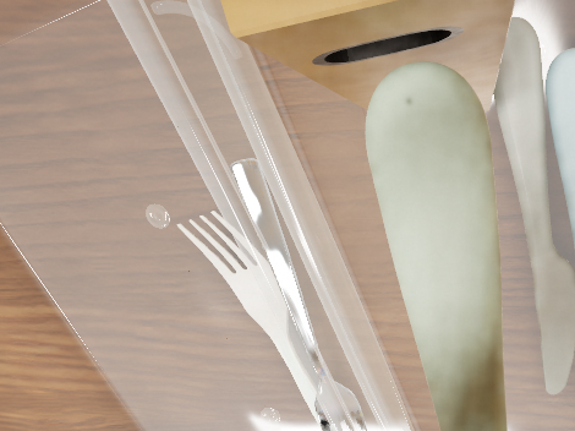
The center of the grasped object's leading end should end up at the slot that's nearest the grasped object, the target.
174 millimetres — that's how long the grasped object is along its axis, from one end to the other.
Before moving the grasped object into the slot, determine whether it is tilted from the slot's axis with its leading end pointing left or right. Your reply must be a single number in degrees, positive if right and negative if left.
2
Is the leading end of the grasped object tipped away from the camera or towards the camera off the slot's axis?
Away
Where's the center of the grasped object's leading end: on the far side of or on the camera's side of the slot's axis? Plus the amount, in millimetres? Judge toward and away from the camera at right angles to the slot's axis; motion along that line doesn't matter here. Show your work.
Leading end at (414, 64), slot at (387, 47)
Gap along the axis ≈ 4.1 mm
Pushed straight in, it lands at (409, 37)
Its miss has a component of 5.4 px towards the camera
Scale that way ≈ 1.69 px/mm
Offset = 5.4 / 1.69 = 3.2 mm
Answer: 3.2 mm to the camera's side
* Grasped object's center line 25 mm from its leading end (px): (439, 212)
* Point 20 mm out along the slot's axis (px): (412, 167)
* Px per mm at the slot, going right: 5.6
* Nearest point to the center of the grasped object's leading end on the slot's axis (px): (392, 73)
